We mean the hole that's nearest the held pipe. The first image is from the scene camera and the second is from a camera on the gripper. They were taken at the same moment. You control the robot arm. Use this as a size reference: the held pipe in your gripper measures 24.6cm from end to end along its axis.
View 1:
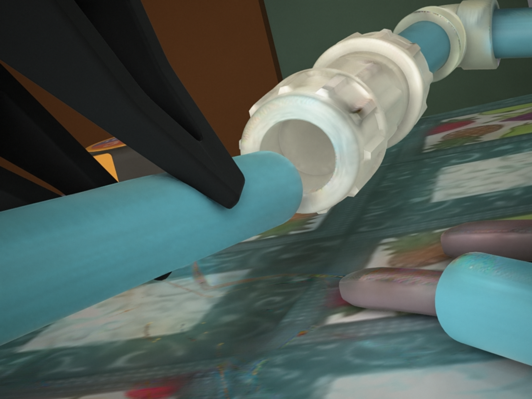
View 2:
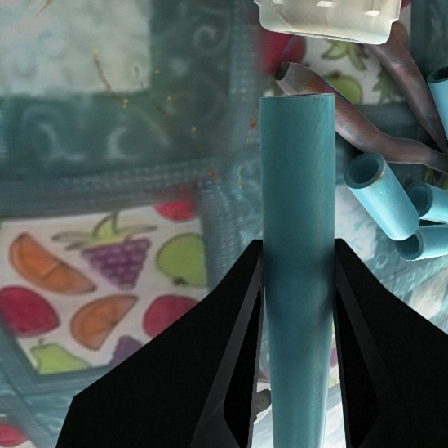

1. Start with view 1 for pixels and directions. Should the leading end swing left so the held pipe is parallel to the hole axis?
Yes
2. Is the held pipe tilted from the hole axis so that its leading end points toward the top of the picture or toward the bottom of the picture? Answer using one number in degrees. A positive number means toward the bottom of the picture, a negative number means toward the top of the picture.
11
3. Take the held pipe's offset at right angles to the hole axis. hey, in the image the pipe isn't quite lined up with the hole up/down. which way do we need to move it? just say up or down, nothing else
up
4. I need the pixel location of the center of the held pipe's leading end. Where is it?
(266, 188)
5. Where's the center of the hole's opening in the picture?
(296, 157)
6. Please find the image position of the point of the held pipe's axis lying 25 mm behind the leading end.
(231, 200)
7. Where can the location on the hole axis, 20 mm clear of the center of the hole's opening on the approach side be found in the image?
(273, 178)
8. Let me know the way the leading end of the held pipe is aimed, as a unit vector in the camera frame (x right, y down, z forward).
[0.35, -0.13, 0.93]
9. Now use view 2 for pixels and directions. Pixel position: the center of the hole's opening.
(324, 36)
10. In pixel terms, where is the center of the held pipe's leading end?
(297, 93)
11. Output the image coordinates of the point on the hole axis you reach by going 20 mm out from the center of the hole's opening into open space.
(315, 108)
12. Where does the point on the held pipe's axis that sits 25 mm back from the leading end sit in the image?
(298, 182)
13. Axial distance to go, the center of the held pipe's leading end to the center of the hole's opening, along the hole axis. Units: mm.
16.5 mm
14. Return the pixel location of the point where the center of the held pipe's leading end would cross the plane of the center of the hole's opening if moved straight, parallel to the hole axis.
(304, 33)
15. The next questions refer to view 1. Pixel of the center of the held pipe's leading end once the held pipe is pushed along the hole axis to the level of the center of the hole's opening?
(286, 170)
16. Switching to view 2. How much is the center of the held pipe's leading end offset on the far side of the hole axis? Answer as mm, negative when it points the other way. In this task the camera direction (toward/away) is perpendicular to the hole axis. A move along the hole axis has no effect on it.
0.1
